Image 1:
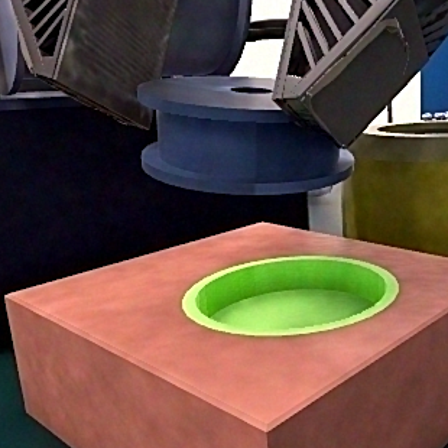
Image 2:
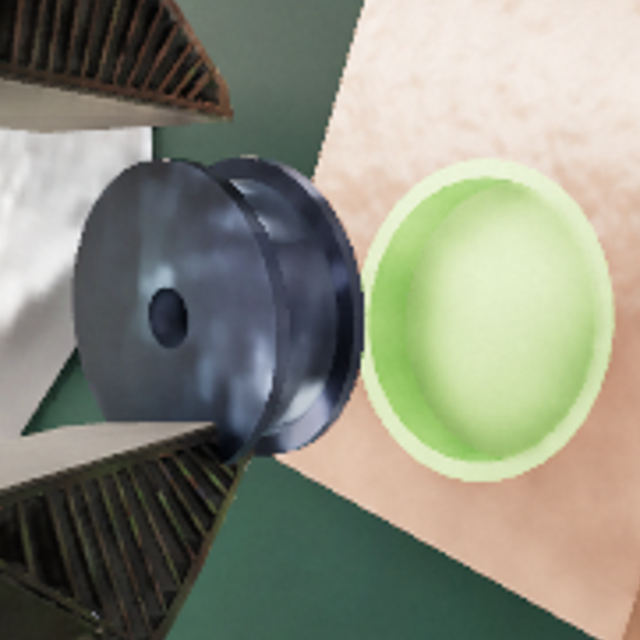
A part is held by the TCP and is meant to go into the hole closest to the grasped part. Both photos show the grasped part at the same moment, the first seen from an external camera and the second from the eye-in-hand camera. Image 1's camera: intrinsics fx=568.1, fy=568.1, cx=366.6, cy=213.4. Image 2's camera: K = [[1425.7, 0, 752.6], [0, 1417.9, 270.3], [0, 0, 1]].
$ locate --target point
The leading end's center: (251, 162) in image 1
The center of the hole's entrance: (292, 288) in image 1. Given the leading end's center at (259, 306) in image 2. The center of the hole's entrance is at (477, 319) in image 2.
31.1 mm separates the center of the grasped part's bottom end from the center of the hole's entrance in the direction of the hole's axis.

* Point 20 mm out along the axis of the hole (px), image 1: (287, 204)
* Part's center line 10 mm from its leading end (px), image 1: (251, 112)
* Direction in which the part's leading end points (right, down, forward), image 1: [-0.07, 0.94, 0.34]
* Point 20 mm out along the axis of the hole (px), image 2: (385, 316)
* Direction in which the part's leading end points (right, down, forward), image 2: [0.53, -0.08, 0.85]
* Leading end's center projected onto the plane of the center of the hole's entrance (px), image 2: (414, 312)
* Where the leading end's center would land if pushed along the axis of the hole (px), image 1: (262, 308)
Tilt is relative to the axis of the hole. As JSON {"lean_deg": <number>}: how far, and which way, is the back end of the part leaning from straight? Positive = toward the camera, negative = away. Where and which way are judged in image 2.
{"lean_deg": -4}
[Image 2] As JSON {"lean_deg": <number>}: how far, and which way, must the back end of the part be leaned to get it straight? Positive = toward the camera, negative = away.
{"lean_deg": 4}
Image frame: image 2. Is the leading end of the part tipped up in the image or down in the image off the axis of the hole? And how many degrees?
Up, 8°
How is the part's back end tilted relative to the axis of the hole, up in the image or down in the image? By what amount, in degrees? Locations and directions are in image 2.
Down, 8°
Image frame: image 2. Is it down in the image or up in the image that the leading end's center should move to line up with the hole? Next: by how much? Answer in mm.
Down, 0.8 mm
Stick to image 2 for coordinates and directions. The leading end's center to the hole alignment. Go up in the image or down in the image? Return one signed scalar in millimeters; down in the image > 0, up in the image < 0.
0.8
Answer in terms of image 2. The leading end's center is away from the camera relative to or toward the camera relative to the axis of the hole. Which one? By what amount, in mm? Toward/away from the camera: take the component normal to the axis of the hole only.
Away, 12.3 mm
